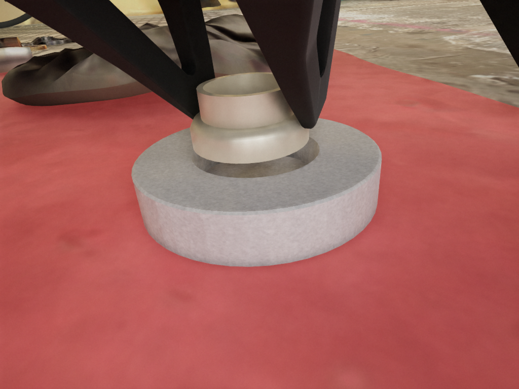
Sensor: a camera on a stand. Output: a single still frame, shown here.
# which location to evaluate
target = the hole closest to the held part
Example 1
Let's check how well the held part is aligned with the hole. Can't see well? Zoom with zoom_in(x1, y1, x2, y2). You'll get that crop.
zoom_in(120, 20, 410, 310)
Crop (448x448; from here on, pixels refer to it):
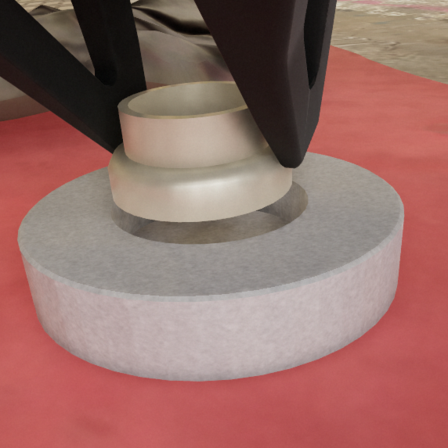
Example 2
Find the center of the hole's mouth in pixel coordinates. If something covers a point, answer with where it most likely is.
(209, 200)
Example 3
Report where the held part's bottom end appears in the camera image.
(202, 183)
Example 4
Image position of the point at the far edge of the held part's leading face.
(200, 155)
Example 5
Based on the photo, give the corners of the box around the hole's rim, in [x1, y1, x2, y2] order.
[111, 168, 308, 244]
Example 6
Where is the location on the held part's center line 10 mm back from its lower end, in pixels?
(197, 137)
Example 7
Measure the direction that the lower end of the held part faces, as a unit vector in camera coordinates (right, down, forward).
[0.08, 0.87, 0.50]
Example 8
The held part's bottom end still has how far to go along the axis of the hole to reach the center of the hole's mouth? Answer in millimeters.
4.7 mm
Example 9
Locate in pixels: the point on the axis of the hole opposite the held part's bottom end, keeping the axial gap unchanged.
(207, 180)
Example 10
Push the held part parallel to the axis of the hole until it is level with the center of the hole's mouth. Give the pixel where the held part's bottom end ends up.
(203, 204)
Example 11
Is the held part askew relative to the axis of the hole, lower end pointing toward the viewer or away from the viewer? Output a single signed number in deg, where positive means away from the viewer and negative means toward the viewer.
+1.1
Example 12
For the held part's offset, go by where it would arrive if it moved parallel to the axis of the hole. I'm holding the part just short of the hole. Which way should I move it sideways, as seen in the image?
Right.
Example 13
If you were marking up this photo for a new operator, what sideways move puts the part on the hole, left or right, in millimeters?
Right, 1.2 mm
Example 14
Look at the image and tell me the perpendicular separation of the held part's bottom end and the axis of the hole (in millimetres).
2.2
